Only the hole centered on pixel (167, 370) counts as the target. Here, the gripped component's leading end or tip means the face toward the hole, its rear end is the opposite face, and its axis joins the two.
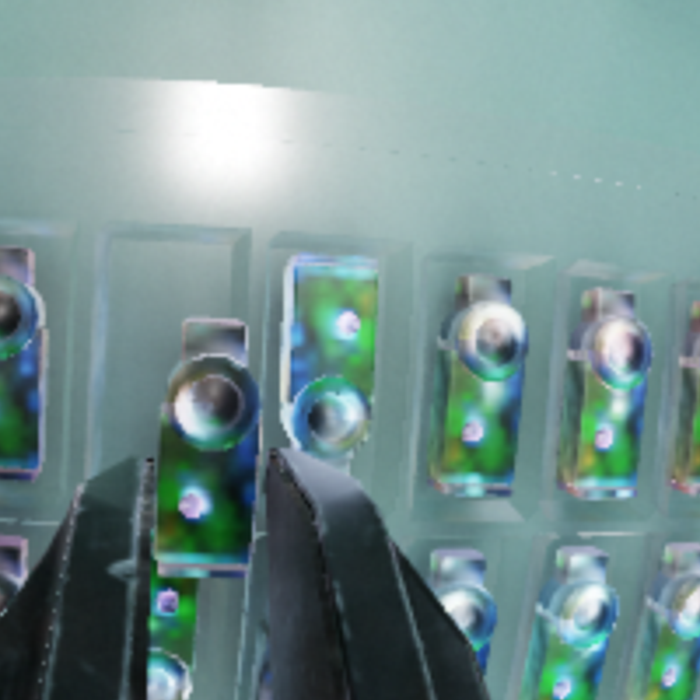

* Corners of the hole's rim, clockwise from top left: (96, 220), (251, 228), (234, 517), (83, 510)
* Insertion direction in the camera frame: [0.00, -0.07, 1.00]
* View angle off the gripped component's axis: 13 degrees
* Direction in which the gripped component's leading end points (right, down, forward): [0.02, -0.15, 0.99]
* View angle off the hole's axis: 4 degrees
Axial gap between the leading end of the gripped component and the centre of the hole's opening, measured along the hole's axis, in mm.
Unclear when looking along the axis: about 0 to 8 mm. A look from the side would settle it.
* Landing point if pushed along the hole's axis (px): (204, 435)
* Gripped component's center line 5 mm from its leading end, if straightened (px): (210, 446)
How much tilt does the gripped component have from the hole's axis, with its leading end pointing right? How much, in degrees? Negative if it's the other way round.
1
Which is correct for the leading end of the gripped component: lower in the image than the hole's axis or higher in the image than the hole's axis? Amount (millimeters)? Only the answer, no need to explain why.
Lower, 9.1 mm
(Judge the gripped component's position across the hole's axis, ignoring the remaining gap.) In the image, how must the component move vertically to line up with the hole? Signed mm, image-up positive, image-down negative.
+9.1 mm
